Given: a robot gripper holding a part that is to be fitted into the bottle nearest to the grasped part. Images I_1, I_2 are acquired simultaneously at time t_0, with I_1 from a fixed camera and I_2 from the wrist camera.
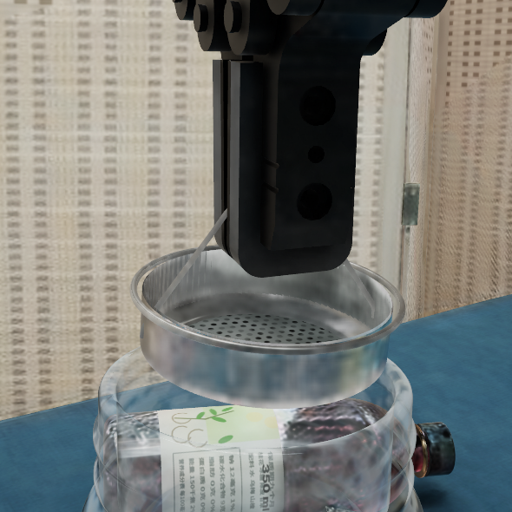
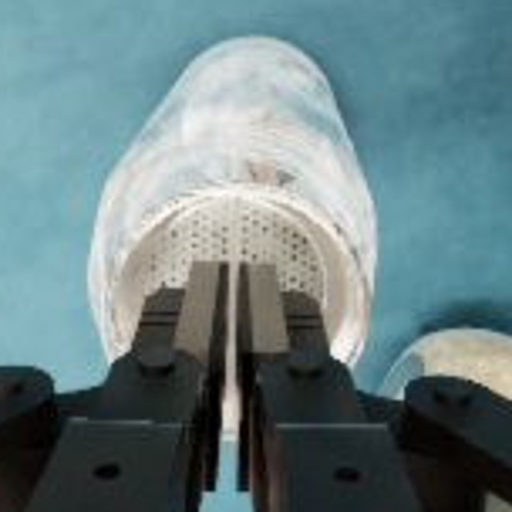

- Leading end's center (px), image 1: (263, 354)
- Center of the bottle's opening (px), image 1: (256, 376)
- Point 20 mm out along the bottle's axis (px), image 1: (258, 275)
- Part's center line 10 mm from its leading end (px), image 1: (267, 305)
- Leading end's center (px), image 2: (233, 289)
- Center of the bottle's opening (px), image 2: (230, 285)
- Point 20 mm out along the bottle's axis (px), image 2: (225, 325)
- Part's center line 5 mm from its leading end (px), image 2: (234, 298)
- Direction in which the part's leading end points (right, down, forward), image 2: [-0.10, -0.19, 0.98]
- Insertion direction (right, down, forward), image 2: [0.00, -0.22, 0.98]
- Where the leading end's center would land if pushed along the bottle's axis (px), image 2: (234, 281)
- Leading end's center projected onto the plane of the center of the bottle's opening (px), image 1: (262, 377)
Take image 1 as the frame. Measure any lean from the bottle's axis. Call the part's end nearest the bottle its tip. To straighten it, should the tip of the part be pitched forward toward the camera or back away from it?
The tip should be pitched forward toward the camera.
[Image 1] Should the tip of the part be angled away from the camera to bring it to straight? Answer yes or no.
no
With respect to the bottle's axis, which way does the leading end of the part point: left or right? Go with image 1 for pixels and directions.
Left
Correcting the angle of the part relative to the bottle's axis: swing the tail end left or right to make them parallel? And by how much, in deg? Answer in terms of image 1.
3 degrees left
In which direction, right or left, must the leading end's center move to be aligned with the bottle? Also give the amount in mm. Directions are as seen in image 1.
1.1 mm left
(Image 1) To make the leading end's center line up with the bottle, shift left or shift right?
Left
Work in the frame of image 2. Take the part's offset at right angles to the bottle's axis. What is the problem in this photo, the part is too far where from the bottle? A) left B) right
B
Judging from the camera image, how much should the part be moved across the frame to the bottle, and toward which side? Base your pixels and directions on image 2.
0.6 mm toward the left
